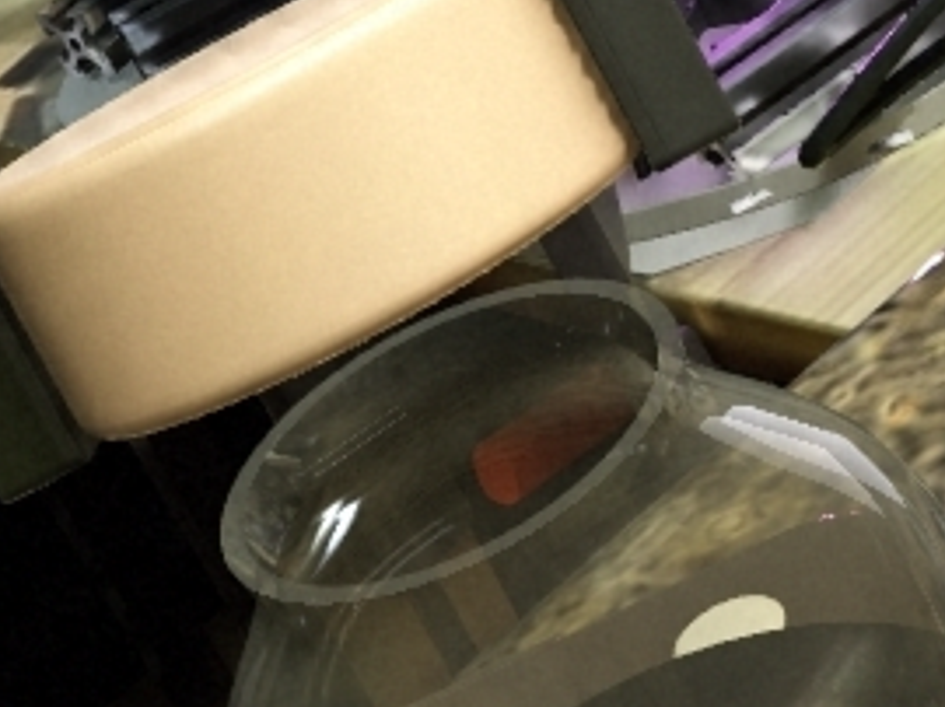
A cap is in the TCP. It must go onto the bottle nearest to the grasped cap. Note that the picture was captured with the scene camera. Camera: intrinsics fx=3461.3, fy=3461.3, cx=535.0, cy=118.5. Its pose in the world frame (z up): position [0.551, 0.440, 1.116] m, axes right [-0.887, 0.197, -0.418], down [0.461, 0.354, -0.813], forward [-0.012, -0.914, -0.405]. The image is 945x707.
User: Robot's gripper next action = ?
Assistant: Swing the cap's back end 17° toward the viewer, pivoting on its lower end. Move the cap 2.6 mm away from the viewer. Then guide it straight on.

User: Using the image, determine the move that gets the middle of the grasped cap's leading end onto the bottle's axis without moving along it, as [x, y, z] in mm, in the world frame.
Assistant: [0.6, -2.5, 0.0]

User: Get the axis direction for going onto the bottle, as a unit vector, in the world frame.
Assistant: [0.00, 0.00, -1.00]

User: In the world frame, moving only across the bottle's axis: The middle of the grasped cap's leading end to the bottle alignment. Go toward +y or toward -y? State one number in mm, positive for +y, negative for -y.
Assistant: -2.5

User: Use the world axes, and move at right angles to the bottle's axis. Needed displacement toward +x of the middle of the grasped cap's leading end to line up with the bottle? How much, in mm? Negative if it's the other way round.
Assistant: 0.6
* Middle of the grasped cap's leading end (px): x=372, y=285
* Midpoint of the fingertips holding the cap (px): x=398, y=333
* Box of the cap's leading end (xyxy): [92, 129, 655, 449]
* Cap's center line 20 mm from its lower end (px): x=250, y=60
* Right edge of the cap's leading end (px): x=652, y=131
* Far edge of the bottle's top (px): x=393, y=333
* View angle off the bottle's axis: 62°
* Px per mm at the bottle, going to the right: 12.4
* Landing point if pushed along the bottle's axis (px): x=459, y=442
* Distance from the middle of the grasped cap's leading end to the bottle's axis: 2.6 mm
